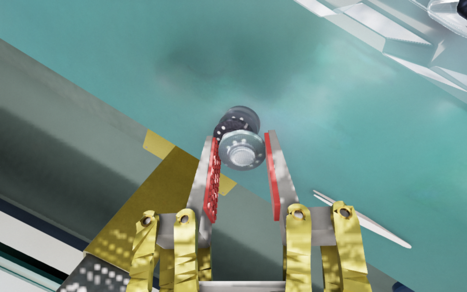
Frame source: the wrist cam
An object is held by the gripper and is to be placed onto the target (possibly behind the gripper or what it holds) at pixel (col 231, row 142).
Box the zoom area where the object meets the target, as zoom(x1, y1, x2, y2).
zoom(190, 80, 290, 180)
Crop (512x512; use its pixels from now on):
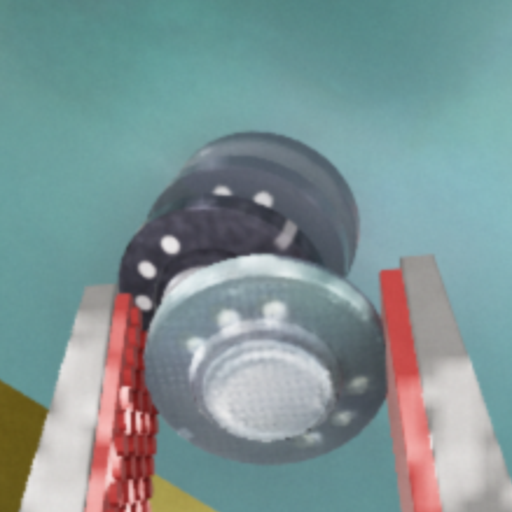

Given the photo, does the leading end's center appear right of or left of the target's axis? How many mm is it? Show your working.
Leading end at (266, 355), target at (212, 319)
Gap along the axis ≈ 10.4 mm
Pushed straight on, it lands at (280, 317)
Its miss has a component of 62.6 px right
Scale that way ≈ 6.21 px/mm
Offset = 62.6 / 6.21 = 10.1 mm
Answer: Right, 10.1 mm

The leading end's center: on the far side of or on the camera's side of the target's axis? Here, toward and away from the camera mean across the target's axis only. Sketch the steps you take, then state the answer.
Leading end at (266, 355), target at (212, 319)
Gap along the axis ≈ 10.4 mm
Pushed straight on, it lands at (280, 317)
Its miss has a component of 28.1 px towards the camera
Scale that way ≈ 4.95 px/mm
Offset = 28.1 / 4.95 = 5.7 mm
Answer: Camera's side

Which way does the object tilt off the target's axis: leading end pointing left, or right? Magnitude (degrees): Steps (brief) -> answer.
Leading end at (266, 355)
10 mm back along its center line: (265, 398)
If it were straight, that would be at (251, 396)
The difference has a component of 13.4 px right
At about 7.04 px/mm, that's 13.4 / 7.04 = 1.9 mm
Its back end leans asin(1.9 / 10) = 11° that way, so its leading end points left
Answer: Left, 11°

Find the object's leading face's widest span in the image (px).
241 px

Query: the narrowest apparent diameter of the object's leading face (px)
190 px

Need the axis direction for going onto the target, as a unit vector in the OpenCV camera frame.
[0.25, -0.57, 0.78]
